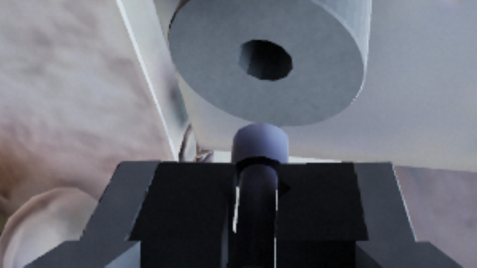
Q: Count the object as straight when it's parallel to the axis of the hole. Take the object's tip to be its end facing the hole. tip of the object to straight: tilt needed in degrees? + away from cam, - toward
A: -3.5°
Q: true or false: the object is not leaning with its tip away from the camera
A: false
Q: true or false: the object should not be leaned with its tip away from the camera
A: true
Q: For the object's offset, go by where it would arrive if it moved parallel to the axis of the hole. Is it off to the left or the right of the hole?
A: right
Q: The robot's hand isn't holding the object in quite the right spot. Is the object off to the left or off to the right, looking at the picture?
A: It's off to the right.
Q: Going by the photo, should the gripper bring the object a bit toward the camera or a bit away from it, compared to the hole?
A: A bit away from the camera, 2.8 mm.
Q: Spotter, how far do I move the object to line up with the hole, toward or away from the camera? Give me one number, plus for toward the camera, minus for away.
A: -2.8 mm
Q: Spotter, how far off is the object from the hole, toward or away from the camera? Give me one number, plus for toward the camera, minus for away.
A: +2.8 mm
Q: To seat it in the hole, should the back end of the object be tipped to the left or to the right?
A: left
